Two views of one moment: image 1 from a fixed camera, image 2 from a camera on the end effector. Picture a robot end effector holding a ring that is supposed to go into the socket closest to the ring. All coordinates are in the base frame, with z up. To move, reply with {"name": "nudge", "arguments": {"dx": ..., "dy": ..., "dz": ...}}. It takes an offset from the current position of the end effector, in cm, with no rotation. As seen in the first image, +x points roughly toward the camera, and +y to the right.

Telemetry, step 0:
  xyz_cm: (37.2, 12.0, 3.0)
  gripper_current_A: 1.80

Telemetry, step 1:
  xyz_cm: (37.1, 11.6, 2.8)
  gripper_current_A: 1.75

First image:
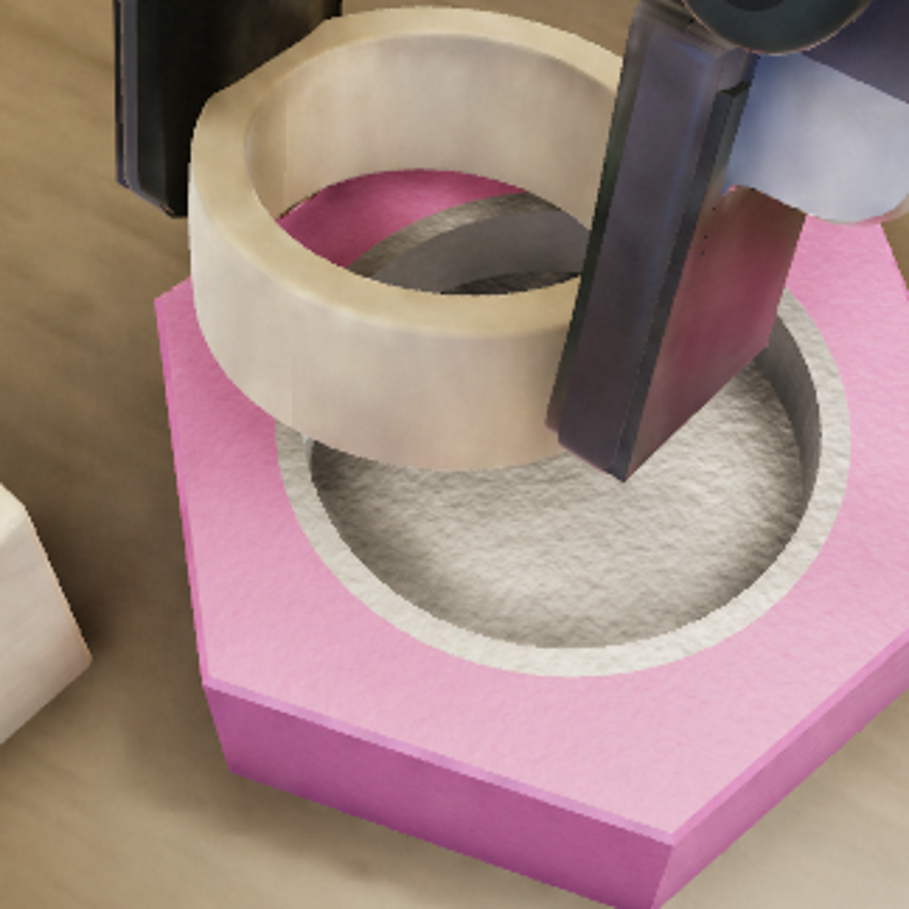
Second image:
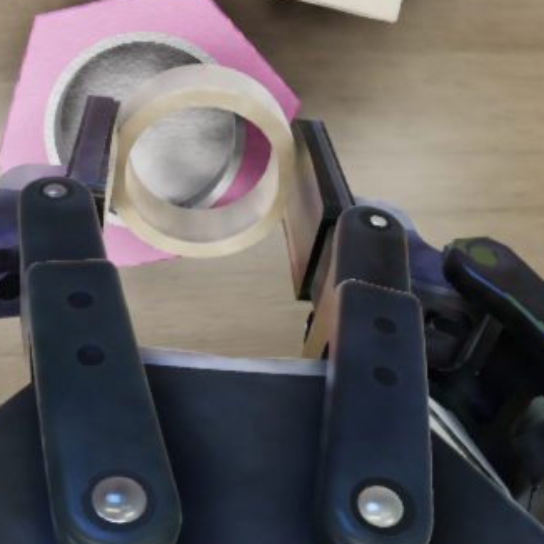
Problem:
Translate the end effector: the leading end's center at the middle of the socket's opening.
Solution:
{"name": "nudge", "arguments": {"dx": 0.9, "dy": 1.0, "dz": -0.5}}
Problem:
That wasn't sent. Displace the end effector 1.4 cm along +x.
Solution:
{"name": "nudge", "arguments": {"dx": 1.4, "dy": 0.0, "dz": 0.0}}
